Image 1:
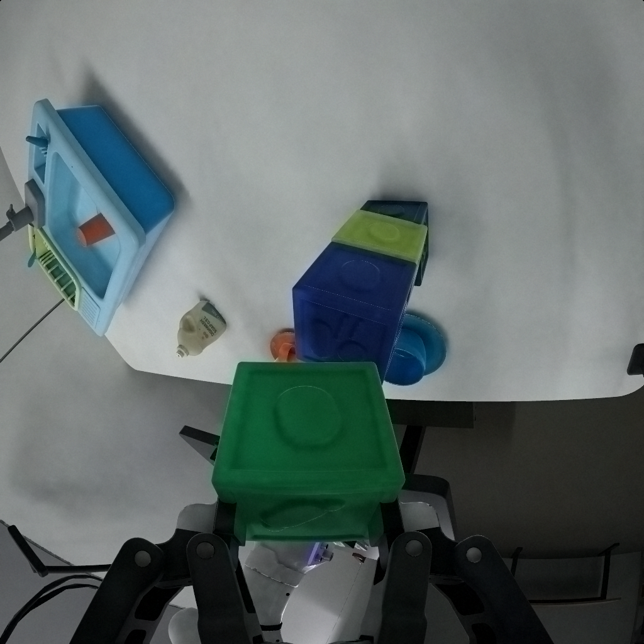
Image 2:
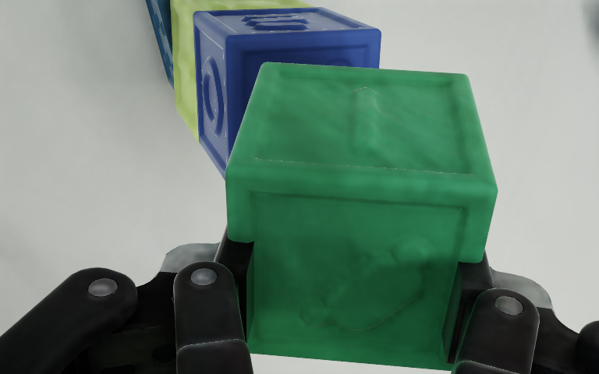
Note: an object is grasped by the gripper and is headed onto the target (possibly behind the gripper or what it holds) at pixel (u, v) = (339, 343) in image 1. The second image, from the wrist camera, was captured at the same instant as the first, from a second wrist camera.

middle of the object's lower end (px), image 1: (306, 406)
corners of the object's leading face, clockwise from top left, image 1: (237, 359), (375, 359), (360, 440), (252, 440)
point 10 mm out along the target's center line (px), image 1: (332, 357)
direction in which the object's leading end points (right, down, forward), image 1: [-0.04, -0.54, 0.84]
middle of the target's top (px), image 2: (306, 111)
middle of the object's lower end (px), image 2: (357, 153)
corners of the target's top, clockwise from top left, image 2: (226, 36), (384, 29), (373, 175), (229, 193)
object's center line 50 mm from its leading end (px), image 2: (351, 270)
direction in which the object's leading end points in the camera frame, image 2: [0.09, -0.56, 0.82]
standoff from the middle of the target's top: 41 mm
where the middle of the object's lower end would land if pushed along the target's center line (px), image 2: (306, 111)
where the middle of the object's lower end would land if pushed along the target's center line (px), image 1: (339, 343)
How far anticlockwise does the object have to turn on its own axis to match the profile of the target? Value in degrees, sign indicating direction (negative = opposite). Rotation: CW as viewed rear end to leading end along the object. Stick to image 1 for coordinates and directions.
-1.3
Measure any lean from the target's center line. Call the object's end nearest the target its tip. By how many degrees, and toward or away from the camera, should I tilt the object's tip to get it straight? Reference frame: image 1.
17.6 degrees, toward the camera.
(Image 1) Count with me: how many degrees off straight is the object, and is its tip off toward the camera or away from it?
17.6 degrees, away from the camera.
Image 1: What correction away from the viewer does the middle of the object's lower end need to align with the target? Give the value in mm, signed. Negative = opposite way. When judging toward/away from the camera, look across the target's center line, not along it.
0
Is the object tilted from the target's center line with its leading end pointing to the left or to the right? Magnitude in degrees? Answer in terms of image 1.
left, 20.8°
